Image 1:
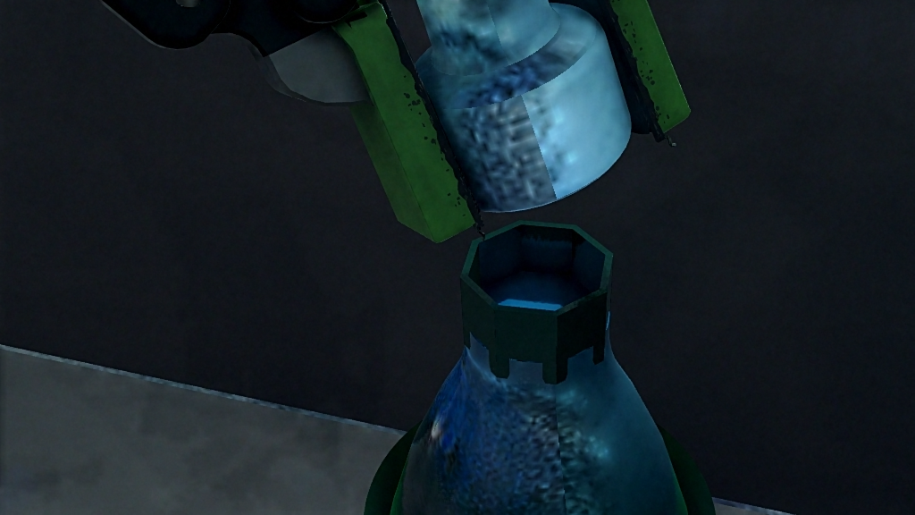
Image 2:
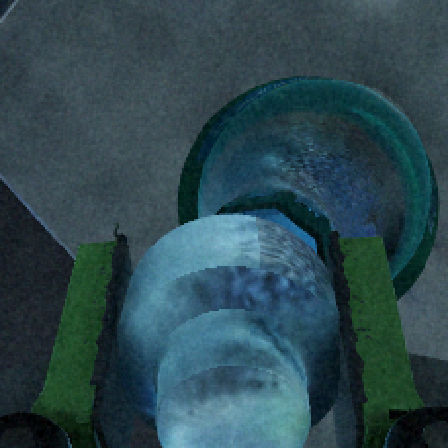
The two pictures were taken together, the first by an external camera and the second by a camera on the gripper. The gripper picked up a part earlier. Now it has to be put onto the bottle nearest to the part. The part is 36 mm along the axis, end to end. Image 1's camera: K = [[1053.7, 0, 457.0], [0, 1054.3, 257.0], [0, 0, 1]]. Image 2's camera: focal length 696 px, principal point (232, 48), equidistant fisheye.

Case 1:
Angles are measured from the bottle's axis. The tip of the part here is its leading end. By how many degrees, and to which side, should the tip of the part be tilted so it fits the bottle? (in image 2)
14° to the right
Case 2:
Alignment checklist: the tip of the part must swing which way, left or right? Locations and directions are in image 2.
right
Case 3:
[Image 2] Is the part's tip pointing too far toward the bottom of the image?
No
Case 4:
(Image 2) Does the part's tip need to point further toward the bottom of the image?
Yes
